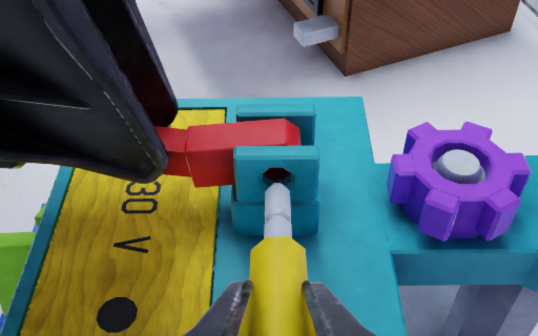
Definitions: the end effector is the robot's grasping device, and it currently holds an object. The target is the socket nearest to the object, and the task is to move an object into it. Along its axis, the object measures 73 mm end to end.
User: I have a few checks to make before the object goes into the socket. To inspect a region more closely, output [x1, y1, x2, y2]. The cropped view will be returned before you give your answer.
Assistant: [210, 140, 360, 290]
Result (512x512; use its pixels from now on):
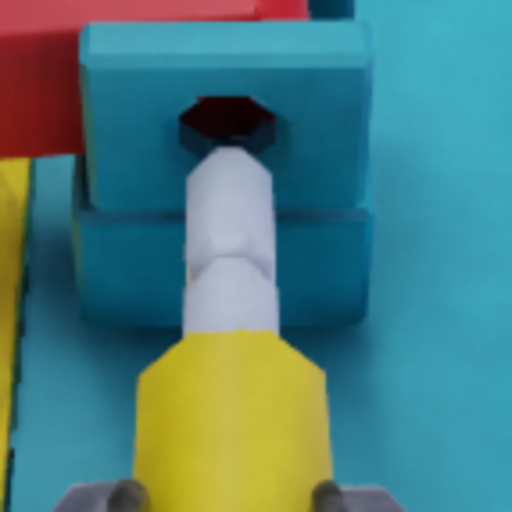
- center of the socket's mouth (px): (227, 139)
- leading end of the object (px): (229, 167)
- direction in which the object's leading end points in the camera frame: [0.01, -0.52, 0.85]
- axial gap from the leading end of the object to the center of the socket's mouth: 3.6 mm
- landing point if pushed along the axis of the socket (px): (229, 140)
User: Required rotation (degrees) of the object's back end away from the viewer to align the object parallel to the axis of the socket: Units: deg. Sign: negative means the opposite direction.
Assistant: 14
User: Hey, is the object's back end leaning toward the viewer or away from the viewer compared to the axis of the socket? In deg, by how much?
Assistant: toward, 14°
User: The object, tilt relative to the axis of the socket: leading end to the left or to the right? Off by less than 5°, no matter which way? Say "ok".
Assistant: ok
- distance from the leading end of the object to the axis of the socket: 0.2 mm
